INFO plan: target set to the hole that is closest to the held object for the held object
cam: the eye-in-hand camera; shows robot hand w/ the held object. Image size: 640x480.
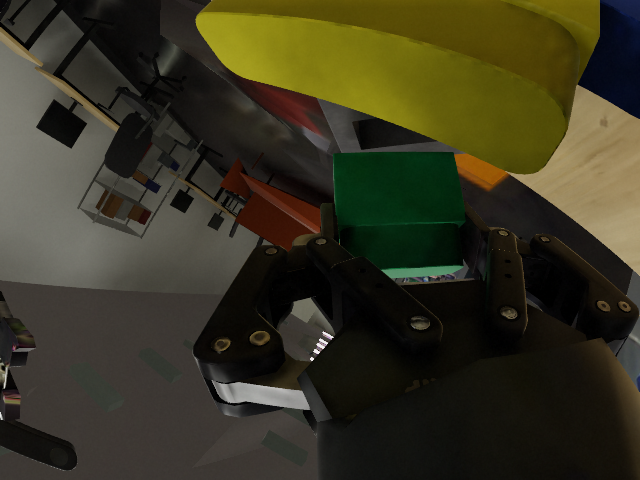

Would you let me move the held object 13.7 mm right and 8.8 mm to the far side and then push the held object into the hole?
Not yet. Roll the held object 13° counterclockwise, as seen from its rear end. Then make that move, and guide it straight in.

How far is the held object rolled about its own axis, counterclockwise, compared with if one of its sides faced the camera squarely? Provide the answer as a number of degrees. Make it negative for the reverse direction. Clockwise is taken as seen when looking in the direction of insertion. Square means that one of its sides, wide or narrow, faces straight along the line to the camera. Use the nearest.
-12
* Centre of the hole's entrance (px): (410, 130)
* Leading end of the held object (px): (391, 166)
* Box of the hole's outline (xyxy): [351, 109, 465, 150]
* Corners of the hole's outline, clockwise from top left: (351, 121), (465, 109), (459, 139), (361, 150)
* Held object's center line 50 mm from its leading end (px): (401, 256)
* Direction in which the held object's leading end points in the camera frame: [-0.03, -0.96, 0.27]
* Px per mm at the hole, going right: 1.7
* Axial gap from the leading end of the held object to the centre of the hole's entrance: 27.0 mm
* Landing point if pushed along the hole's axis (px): (385, 125)
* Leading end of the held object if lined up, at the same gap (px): (416, 170)
